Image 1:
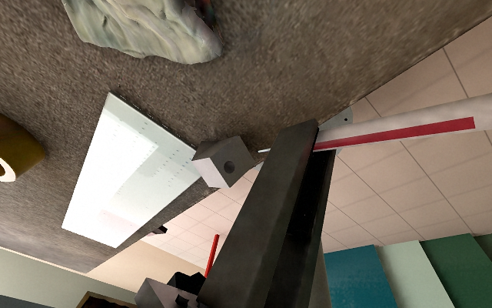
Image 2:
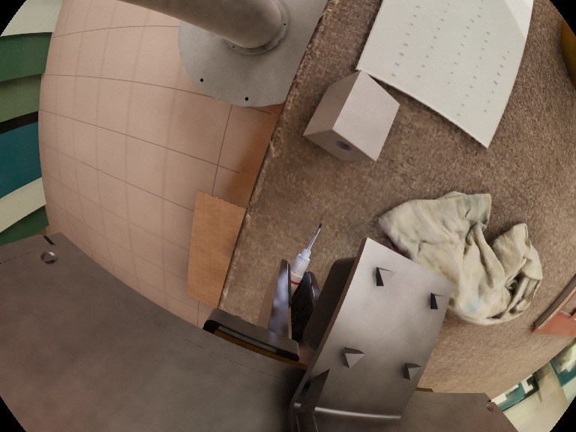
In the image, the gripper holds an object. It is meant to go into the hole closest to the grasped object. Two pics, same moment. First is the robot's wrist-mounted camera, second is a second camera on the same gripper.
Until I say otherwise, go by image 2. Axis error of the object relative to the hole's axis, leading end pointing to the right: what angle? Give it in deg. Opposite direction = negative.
+0.2
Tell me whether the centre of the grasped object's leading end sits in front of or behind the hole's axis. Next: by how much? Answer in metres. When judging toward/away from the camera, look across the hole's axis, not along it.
behind, 0.0057 m
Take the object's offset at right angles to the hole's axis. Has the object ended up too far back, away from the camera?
Yes
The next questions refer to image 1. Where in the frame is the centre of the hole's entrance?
(229, 167)
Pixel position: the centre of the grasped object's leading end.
(256, 152)
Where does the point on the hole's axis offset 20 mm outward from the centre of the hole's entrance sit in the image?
(241, 166)
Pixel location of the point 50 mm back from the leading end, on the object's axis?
(315, 141)
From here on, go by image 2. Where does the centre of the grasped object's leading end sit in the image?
(321, 223)
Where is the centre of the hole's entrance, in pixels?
(342, 145)
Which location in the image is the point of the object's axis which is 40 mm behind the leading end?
(292, 278)
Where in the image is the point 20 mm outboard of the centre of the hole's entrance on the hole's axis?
(329, 173)
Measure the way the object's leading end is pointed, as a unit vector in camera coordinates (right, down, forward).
[0.45, -0.89, -0.06]
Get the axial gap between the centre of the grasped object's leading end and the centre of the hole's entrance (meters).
0.0492 m
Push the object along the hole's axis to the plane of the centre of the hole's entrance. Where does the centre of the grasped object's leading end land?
(354, 154)
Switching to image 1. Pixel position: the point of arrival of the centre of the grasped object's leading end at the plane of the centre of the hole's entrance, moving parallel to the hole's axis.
(223, 157)
